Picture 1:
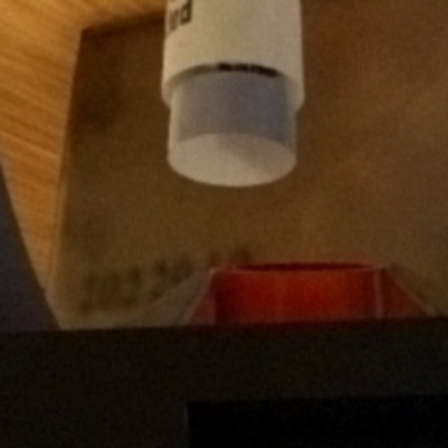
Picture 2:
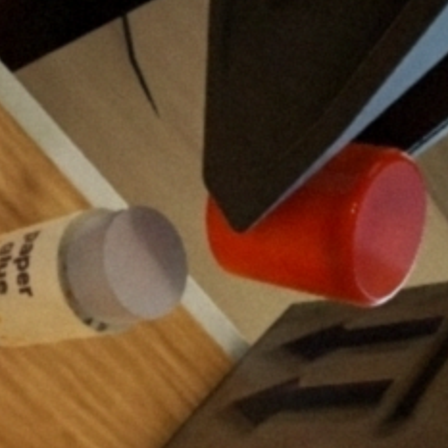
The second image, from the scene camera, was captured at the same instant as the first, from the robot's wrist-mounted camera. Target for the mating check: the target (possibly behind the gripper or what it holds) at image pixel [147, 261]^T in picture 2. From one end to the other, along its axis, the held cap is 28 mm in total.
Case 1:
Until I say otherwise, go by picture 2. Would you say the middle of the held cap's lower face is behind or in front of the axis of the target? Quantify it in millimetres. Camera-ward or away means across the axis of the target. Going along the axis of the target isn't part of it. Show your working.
Picture 2: leading end at [252, 204], target at [147, 261]
Picture 1: leading end at [298, 267], target at [231, 161]
Let g be the gap along the axis, d the offset away from picture 2's camera, and s the offset downward in picture 2
s ≈ -5.9 mm
In picture 2 it looks 21.0 mm out along the axis: 0.7 g + 0.72 d + 0.02 s = 21.0
In picture 1 it looks 10.7 mm across the axis (right is positive): 1.0 d + 0.09 s = 10.7
Solving: g = 18.6 mm, d = 11.2 mm
Answer: Behind, 11.2 mm
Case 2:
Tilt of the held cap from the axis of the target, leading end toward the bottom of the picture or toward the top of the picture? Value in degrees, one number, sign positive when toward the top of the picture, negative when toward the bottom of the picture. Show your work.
Leading end at [252, 204]
20 mm back along its center line: [347, 222]
If it were straight, that would be at [343, 181]
The difference has a component of 40.8 px toward the bottom of the picture
At about 5.96 px/mm, that's 40.8 / 5.96 = 6.8 mm
Its tail end leans asin(6.8 / 20) = 20° that way, so its leading end points toward the top of the picture
Answer: 20
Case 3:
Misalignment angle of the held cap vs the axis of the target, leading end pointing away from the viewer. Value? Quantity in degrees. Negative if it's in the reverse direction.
-1
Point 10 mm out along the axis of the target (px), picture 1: [229, 222]
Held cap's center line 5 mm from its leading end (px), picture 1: [299, 304]
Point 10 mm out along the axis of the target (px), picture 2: [184, 253]
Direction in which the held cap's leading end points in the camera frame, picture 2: [-0.69, -0.19, 0.70]
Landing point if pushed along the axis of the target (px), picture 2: [179, 223]
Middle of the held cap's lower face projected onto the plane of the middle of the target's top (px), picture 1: [296, 145]
